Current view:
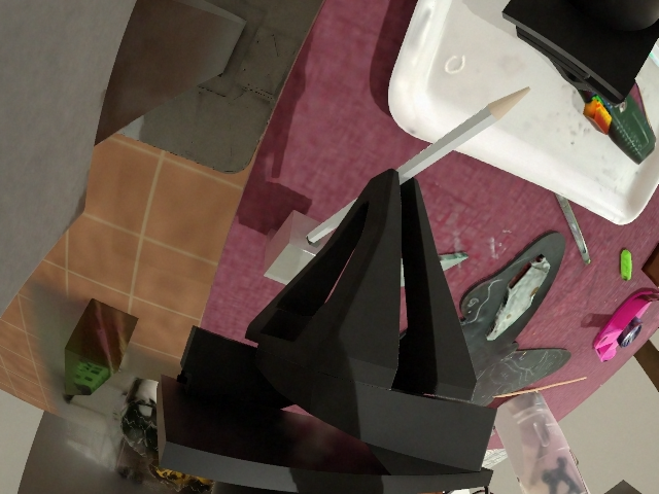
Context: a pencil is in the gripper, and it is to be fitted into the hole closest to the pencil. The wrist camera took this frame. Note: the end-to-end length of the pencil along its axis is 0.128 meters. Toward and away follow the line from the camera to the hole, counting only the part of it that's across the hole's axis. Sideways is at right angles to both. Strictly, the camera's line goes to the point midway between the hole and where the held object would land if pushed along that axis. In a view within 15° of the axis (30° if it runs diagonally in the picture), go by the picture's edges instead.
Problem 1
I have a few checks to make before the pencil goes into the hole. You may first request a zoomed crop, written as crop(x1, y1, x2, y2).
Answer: crop(260, 170, 370, 280)
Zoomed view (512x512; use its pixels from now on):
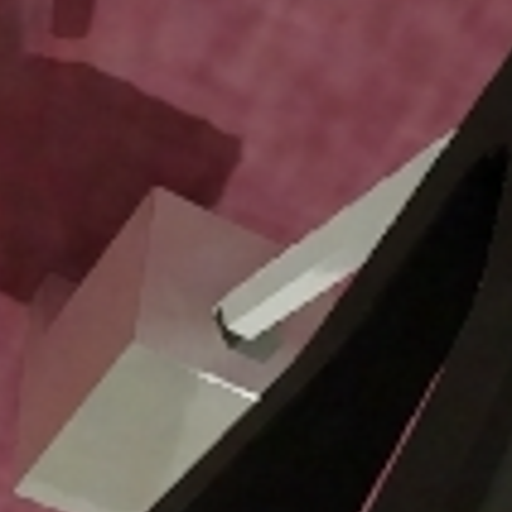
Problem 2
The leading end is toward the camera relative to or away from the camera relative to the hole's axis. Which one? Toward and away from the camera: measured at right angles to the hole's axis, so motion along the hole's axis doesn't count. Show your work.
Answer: Leading end at [243, 312], hole at [248, 327]
Gap along the axis ≈ 7.7 mm
Pushed straight in, it lands at [210, 352]
Its miss has a component of 43.6 px toward the camera
Scale that way ≈ 5.39 px/mm
Offset = 43.6 / 5.39 = 8.1 mm
=> Toward
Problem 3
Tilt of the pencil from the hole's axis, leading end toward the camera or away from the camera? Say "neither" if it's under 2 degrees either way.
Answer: Away
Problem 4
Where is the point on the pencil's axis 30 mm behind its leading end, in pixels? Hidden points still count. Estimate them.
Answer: [388, 212]
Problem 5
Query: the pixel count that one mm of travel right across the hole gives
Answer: 8.3
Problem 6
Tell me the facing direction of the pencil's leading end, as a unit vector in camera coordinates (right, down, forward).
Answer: [-0.51, 0.31, 0.80]
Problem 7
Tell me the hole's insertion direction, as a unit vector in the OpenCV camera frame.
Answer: [-0.54, 0.58, 0.61]
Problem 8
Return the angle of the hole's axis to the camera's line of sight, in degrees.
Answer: 51 degrees
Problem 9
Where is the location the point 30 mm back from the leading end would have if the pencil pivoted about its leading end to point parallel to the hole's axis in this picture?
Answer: [394, 140]
